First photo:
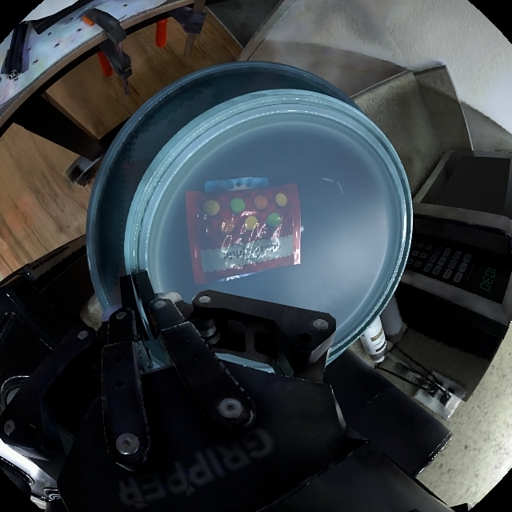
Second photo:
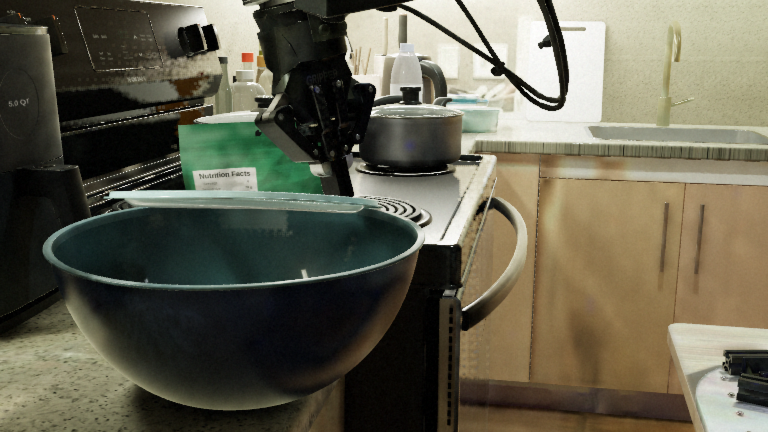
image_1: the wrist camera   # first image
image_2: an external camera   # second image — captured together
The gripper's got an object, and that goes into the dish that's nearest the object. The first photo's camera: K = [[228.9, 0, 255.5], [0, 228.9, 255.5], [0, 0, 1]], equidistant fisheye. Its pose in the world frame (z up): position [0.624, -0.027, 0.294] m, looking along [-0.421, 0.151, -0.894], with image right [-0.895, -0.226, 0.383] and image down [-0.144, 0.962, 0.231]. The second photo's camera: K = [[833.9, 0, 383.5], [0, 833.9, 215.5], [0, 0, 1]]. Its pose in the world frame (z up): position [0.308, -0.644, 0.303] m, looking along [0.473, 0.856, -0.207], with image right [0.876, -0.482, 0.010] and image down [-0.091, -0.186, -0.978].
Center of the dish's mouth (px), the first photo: x=294, y=245
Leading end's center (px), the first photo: x=293, y=267
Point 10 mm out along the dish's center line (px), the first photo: x=302, y=248
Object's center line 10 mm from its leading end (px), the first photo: x=298, y=274
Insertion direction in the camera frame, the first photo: [-0.38, -0.23, 0.89]
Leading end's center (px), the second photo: x=245, y=210
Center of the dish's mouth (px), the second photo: x=241, y=235
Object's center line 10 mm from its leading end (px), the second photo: x=245, y=198
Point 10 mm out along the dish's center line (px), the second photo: x=241, y=223
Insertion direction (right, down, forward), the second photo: [-0.01, 0.98, 0.21]
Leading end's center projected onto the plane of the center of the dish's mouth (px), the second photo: x=245, y=231
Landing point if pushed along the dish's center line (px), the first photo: x=280, y=261
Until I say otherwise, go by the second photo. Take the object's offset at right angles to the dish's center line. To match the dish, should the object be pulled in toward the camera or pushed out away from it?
Pulled in
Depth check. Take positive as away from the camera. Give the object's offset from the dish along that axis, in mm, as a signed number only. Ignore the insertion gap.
+16
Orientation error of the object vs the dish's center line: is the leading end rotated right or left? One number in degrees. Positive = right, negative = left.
-3
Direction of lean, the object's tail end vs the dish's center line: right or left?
Right
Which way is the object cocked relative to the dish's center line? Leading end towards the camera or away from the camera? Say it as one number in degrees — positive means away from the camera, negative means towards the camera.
-11
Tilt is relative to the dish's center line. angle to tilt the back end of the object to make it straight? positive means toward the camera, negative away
+11°
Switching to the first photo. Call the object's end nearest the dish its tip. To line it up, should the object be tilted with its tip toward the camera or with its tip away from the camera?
Tilt it 5° with its tip toward the camera.
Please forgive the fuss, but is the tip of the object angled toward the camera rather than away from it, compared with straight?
No
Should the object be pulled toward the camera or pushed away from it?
pushed
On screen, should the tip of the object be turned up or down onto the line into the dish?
down
